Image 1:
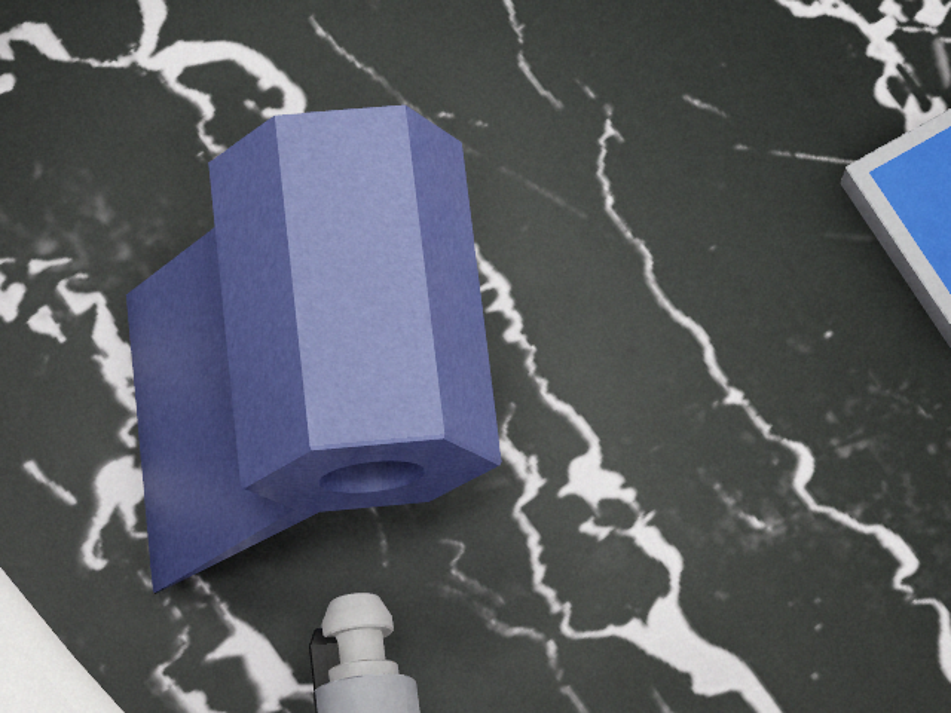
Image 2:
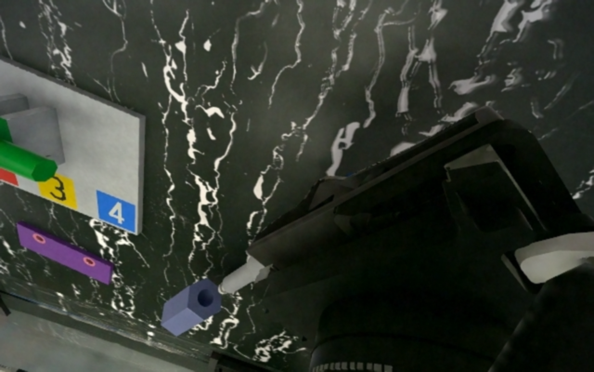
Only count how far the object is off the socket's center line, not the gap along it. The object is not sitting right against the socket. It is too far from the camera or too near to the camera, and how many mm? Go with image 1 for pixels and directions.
Too far from the camera, by 5.0 mm.
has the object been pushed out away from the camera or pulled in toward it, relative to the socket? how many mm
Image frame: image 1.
pushed out away from the camera, 5.0 mm
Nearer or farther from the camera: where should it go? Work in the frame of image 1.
nearer
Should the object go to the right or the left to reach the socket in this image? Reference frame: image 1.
The right
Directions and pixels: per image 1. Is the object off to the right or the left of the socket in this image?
The left
